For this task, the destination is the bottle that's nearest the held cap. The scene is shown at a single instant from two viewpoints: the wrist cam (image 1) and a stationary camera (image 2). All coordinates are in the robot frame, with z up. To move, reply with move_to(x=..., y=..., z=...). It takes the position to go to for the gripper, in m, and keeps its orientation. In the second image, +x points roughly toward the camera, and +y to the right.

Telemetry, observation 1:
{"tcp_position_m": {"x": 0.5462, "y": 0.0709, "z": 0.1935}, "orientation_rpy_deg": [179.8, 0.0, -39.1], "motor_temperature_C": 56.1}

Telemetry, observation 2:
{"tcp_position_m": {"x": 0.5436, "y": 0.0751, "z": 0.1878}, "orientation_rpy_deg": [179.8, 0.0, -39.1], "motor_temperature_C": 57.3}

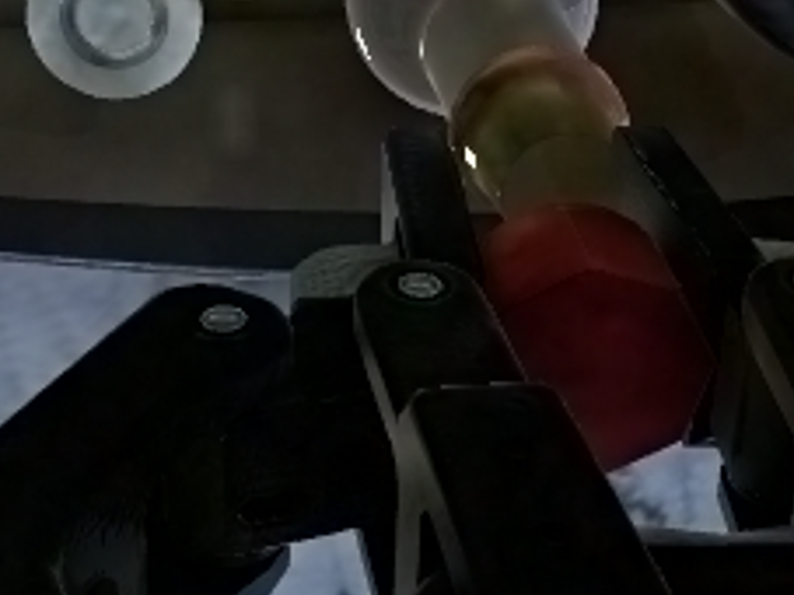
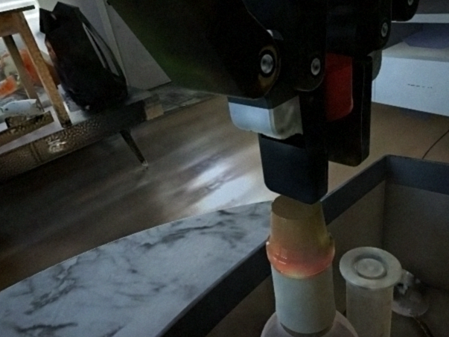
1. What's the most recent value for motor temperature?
57.3 C
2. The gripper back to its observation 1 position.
move_to(x=0.5462, y=0.0709, z=0.1935)
